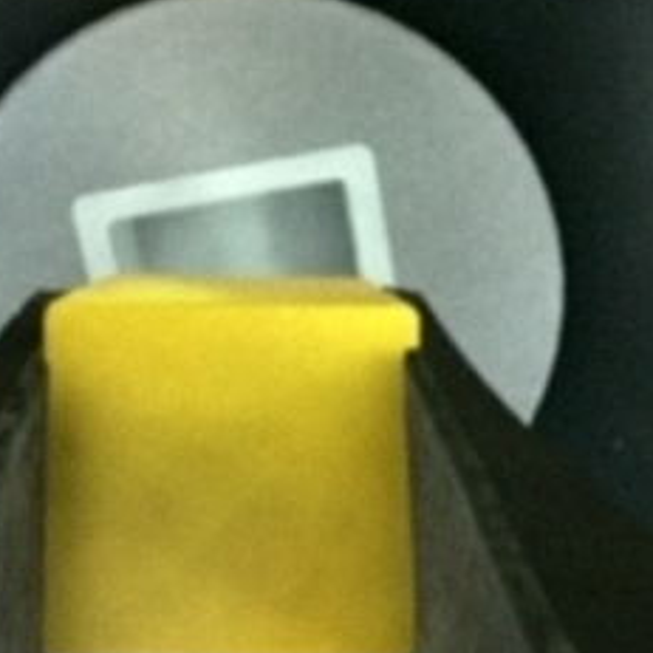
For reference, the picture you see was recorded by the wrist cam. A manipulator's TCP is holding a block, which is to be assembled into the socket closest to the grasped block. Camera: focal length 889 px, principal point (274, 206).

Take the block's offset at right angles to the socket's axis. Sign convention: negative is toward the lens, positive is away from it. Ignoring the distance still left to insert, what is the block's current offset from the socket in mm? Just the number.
4.6
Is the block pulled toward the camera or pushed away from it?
pushed
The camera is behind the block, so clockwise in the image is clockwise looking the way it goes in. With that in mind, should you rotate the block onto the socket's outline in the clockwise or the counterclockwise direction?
Rotate it in the counterclockwise direction.
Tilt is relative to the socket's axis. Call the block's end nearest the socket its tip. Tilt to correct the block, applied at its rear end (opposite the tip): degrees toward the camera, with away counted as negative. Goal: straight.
-12°
